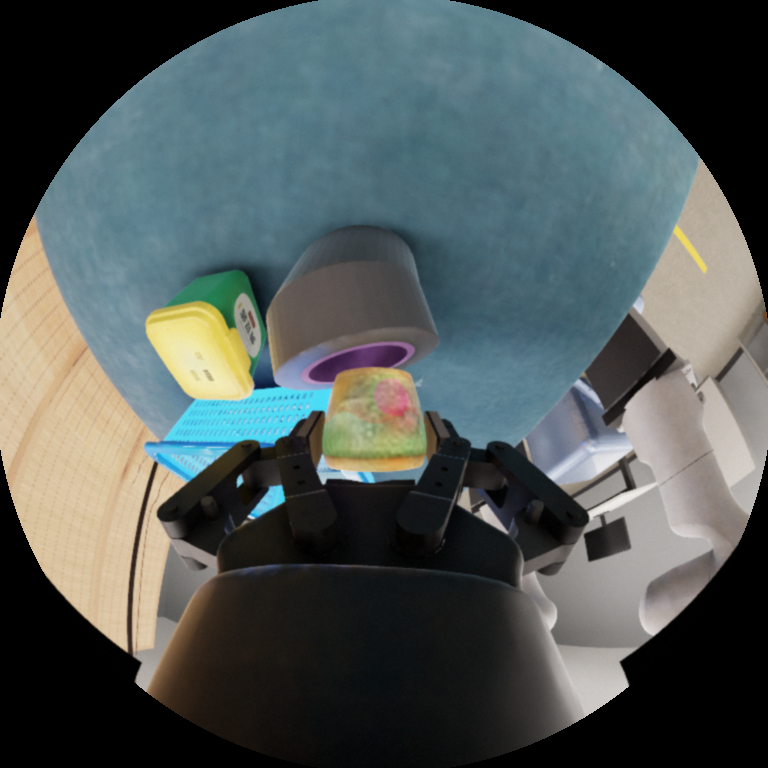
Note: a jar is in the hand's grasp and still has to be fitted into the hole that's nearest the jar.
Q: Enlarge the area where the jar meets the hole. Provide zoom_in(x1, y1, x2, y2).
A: zoom_in(290, 270, 500, 480)
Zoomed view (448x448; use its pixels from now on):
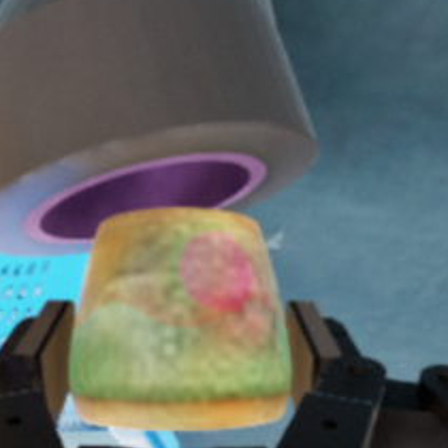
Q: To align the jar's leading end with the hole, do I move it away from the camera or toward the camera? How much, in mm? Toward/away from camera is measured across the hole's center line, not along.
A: Unclear from this view: probably between 6.0 mm toward and 4.0 mm away. A closer look or another angle would help.
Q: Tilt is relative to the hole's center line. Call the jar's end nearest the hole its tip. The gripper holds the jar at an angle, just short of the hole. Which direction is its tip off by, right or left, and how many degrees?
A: Right, 14.1 degrees
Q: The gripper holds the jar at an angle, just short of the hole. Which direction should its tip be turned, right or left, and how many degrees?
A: Left, 14.1 degrees
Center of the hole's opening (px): (146, 204)
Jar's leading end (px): (178, 225)
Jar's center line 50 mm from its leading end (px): (180, 406)
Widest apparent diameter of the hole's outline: 217 px
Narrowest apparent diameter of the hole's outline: 59 px
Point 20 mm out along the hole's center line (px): (163, 274)
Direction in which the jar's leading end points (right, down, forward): [-0.01, -0.98, 0.18]
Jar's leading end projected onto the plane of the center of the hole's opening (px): (172, 200)
